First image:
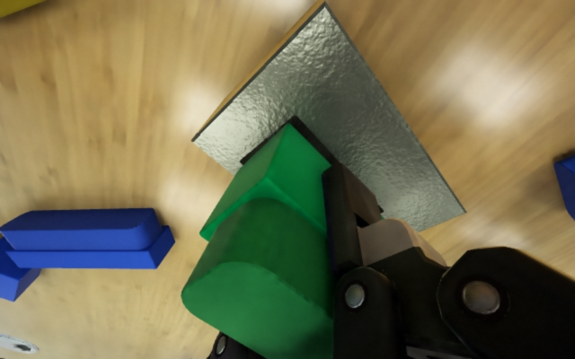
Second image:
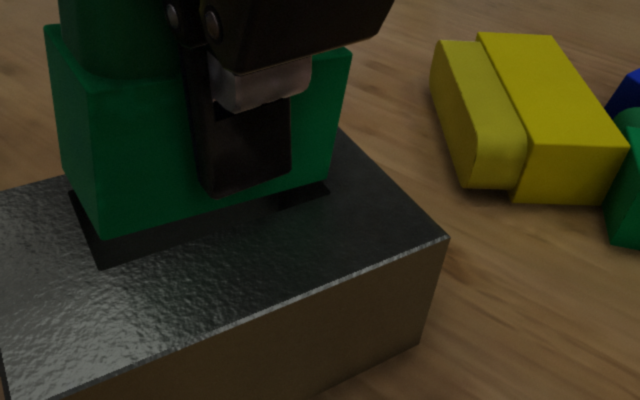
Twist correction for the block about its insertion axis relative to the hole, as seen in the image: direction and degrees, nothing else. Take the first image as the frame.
clockwise 4°
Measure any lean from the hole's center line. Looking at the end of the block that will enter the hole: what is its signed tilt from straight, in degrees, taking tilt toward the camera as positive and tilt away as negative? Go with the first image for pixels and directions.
-5°
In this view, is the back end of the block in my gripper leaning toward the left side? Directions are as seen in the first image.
Yes
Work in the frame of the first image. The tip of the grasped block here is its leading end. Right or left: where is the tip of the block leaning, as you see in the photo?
right
